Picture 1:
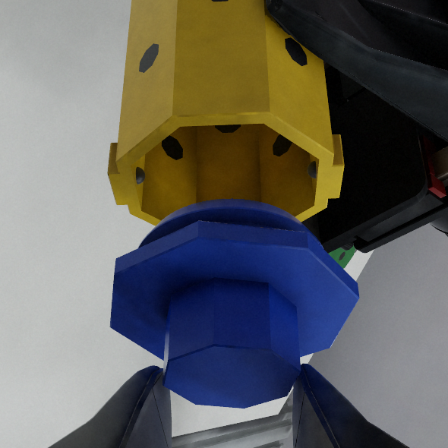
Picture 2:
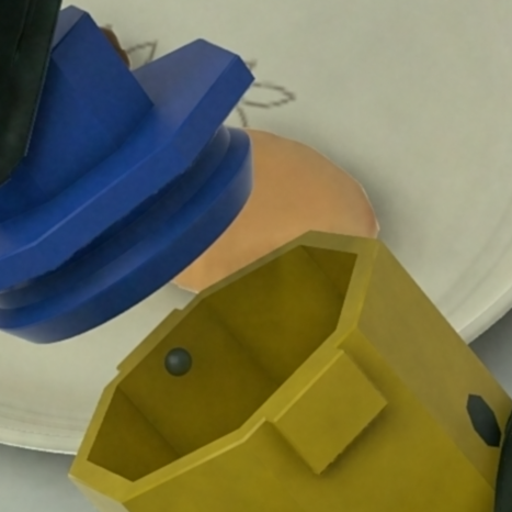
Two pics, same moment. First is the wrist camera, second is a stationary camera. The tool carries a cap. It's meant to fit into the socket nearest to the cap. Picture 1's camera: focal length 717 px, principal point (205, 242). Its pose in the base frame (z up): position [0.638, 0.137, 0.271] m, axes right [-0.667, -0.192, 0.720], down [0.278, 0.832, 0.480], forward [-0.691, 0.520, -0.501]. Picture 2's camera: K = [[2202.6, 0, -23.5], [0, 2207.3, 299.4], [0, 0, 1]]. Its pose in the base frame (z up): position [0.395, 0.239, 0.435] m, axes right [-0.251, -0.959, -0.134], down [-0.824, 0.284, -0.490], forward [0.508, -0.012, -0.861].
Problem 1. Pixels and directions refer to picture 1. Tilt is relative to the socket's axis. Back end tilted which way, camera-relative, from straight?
Toward the camera.
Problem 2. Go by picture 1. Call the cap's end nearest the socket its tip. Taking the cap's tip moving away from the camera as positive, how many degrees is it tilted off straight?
5°
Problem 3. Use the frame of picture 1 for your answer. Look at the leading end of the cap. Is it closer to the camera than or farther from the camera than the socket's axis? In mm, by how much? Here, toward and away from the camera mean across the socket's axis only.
0.7 mm closer
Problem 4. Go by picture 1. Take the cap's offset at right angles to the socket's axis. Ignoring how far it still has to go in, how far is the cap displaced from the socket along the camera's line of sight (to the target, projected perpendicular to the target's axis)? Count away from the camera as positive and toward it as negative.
-0.7 mm
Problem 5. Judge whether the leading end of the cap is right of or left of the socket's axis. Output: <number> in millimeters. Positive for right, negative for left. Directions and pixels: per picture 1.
0.8
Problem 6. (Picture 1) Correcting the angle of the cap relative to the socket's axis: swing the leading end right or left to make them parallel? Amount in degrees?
0°
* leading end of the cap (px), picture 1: (229, 252)
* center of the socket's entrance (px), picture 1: (225, 186)
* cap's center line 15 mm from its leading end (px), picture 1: (230, 314)
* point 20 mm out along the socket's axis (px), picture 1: (226, 264)
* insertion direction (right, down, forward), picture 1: [0.01, -0.84, 0.54]
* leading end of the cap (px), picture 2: (137, 254)
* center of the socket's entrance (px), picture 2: (218, 359)
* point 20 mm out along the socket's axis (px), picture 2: (119, 244)
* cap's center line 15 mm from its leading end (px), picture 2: (67, 159)
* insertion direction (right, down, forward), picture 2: [0.64, 0.72, 0.27]
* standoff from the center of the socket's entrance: 17.6 mm
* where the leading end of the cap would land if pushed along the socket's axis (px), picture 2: (225, 356)
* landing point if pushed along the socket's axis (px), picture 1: (229, 184)
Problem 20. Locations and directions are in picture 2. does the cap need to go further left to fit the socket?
yes
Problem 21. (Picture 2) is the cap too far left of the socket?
no
